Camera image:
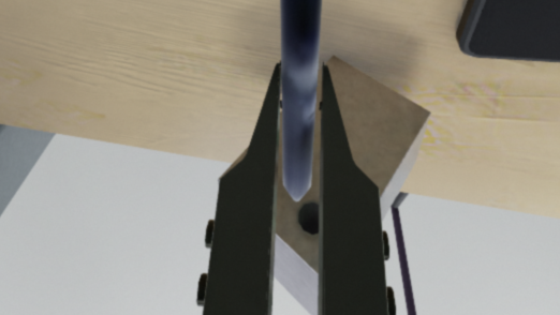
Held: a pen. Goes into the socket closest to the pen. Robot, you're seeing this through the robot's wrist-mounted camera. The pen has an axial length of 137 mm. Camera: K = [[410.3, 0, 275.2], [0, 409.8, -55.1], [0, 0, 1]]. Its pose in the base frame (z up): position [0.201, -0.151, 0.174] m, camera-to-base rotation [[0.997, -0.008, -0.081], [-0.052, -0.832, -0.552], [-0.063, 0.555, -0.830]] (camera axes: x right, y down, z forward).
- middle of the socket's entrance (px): (312, 217)
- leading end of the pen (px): (296, 197)
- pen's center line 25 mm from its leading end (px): (297, 162)
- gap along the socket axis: 21.8 mm
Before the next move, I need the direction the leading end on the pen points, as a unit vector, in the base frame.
[-0.03, -1.00, 0.01]
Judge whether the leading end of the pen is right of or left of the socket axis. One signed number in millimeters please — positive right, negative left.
-6.9
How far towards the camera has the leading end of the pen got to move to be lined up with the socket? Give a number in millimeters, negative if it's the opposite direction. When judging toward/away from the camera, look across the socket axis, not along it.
-2.4
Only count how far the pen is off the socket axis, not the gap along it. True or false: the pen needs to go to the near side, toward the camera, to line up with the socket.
False
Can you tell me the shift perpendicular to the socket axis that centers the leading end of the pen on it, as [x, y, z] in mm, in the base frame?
[7.0, -0.2, -2.1]
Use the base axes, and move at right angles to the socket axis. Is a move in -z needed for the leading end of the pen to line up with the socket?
yes
